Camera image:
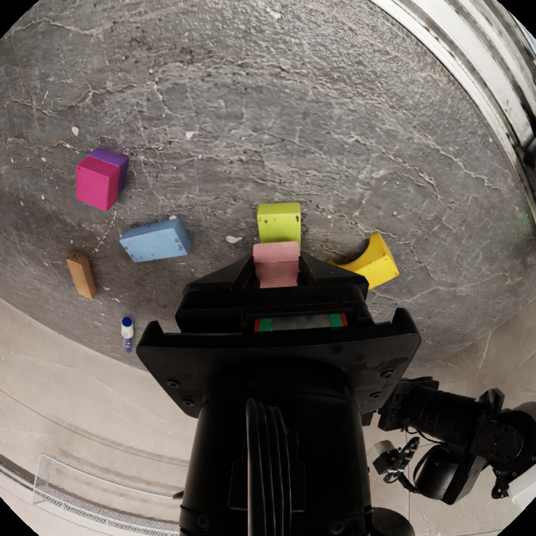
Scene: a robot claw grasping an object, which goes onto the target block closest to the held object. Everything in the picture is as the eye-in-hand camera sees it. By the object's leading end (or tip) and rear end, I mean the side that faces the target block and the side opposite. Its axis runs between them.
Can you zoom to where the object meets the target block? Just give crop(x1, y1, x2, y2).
crop(190, 190, 340, 340)
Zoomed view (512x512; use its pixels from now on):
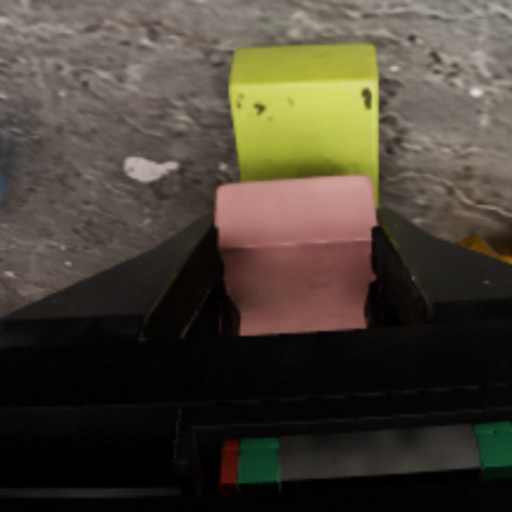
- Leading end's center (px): (302, 260)
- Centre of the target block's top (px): (310, 197)
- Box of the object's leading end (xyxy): [215, 171, 371, 326]
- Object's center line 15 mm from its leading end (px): (305, 321)
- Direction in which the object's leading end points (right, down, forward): [-0.02, -0.86, 0.52]
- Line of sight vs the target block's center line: 42°
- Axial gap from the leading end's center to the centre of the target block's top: 10.6 mm
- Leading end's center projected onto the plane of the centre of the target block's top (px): (303, 226)
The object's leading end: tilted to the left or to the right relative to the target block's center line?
Left
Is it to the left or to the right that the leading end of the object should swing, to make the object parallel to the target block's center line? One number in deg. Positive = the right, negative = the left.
4
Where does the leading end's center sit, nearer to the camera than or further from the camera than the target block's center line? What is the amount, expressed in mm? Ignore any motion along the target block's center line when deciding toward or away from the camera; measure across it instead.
Further, 8.8 mm
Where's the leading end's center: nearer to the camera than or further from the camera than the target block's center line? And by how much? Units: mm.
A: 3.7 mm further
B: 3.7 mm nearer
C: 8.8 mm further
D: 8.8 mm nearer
C
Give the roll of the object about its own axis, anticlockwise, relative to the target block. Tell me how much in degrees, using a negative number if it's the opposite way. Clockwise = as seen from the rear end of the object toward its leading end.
0
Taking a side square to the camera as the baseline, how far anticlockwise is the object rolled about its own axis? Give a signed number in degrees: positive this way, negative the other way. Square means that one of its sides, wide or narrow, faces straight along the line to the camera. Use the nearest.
2
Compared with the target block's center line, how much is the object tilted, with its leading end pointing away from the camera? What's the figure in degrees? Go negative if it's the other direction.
-12
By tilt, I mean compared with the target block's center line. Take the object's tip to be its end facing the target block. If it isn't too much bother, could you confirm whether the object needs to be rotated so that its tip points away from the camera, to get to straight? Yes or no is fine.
Yes
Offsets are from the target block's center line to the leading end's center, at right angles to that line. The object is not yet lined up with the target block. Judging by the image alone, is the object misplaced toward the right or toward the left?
Toward the left
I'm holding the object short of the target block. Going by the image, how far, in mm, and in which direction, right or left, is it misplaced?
1.4 mm, left
